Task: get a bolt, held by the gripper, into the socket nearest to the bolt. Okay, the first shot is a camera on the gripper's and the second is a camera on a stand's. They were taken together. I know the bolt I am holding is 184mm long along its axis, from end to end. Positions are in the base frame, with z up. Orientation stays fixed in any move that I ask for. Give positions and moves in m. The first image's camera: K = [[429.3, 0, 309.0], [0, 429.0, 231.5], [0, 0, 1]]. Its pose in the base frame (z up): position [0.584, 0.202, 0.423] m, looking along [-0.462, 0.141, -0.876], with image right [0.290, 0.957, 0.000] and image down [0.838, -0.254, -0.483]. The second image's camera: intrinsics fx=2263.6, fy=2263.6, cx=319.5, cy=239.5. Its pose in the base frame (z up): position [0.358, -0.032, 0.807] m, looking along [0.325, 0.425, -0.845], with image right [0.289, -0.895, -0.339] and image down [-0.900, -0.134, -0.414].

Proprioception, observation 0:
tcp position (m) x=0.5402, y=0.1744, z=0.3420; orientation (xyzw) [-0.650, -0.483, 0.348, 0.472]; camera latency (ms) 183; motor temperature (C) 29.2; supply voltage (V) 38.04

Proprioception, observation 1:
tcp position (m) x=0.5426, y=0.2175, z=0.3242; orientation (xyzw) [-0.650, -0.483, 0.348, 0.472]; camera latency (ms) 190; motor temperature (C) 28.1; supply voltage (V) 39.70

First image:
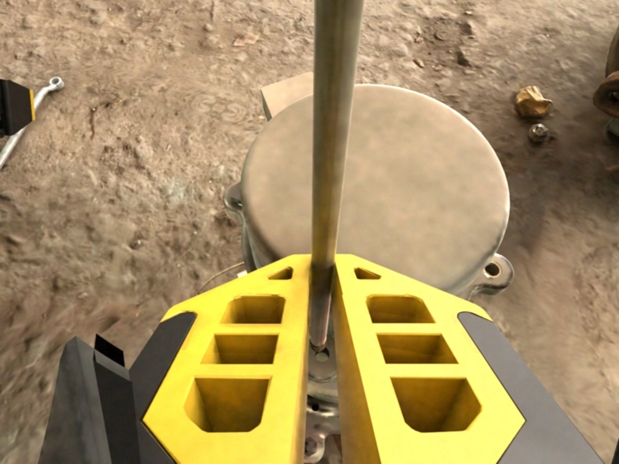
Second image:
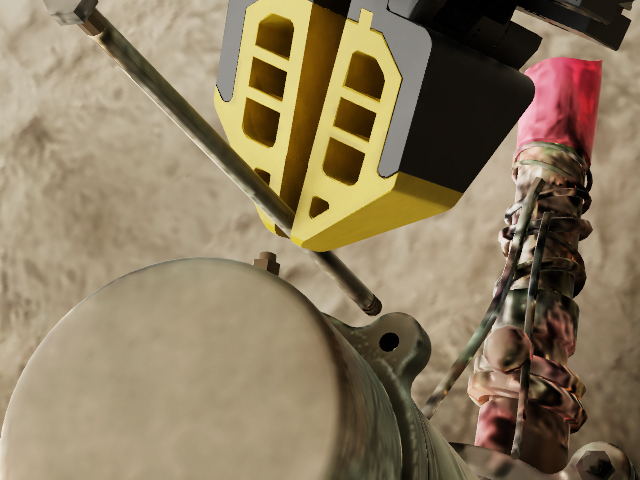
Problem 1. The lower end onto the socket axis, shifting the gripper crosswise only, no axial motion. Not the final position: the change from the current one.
x=-0.0013, y=0.0027, z=0.0000

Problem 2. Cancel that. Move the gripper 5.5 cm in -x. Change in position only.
x=-0.0550, y=0.0000, z=0.0000

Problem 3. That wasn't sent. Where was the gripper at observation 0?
x=0.5402, y=0.1744, z=0.3420
